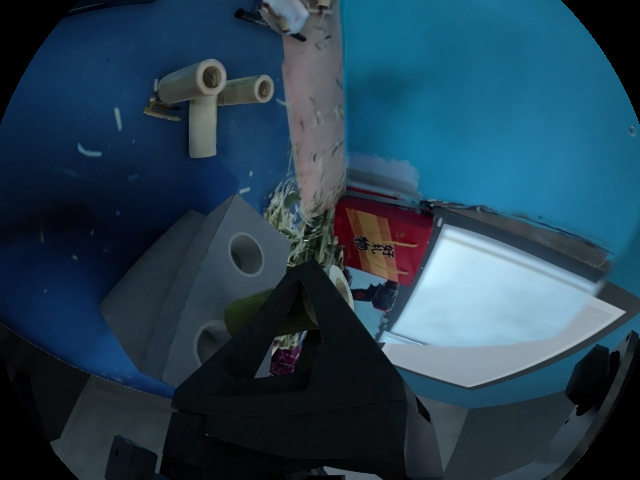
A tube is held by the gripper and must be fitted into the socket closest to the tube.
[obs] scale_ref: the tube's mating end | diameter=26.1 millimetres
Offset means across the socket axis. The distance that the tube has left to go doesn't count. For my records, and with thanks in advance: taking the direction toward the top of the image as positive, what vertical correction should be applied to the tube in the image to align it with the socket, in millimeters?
-15.2 mm
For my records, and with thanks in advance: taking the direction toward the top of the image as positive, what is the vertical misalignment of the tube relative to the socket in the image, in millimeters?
+15.2 mm
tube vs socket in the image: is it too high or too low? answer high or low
high
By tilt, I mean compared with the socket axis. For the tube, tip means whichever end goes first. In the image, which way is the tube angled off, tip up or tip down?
Tip down
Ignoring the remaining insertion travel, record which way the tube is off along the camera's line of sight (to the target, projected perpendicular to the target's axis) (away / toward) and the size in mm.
Away, 8.3 mm
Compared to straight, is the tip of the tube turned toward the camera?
Yes
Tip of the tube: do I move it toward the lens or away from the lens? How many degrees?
Away from the lens, 8°
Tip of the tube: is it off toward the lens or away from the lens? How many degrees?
Toward the lens, 8°
